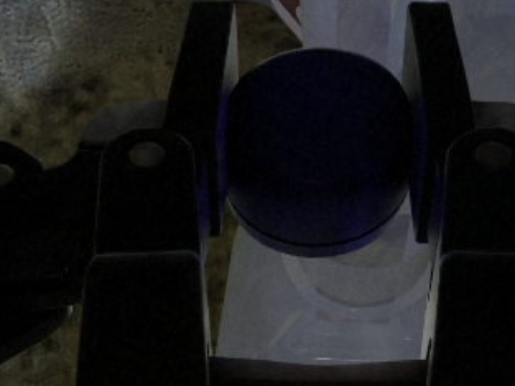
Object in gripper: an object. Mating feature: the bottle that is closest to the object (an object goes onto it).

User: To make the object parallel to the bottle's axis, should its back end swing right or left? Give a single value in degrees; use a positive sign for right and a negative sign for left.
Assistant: 1

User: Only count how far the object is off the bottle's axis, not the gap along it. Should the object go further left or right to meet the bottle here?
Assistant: right

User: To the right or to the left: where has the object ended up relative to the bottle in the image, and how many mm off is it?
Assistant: To the left, 8.9 mm

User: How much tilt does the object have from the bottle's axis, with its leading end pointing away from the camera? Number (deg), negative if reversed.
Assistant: -7
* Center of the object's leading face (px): (317, 181)
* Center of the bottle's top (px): (368, 201)
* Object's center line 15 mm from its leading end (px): (317, 127)
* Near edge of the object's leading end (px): (310, 258)
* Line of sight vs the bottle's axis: 27°
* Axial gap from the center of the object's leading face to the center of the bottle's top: 6.8 mm
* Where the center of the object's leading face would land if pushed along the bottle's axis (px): (317, 199)
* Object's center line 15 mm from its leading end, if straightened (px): (317, 136)
